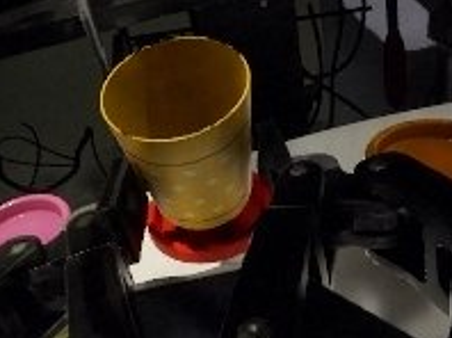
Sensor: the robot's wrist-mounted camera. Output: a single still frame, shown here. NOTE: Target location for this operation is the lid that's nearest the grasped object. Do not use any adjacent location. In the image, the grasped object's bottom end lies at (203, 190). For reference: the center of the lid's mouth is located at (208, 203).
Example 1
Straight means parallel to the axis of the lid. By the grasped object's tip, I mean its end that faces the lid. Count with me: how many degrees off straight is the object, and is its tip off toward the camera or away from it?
15 degrees, away from the camera.
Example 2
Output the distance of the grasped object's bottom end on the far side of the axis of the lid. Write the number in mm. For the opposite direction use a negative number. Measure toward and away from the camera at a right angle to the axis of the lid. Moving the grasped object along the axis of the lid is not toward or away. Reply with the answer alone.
1
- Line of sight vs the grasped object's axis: 37°
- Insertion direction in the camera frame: [0.24, 0.80, 0.55]
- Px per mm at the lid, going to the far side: 1.6
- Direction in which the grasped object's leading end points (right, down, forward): [0.20, 0.63, 0.75]
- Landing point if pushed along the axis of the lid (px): (206, 202)
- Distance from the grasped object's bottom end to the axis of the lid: 1 mm
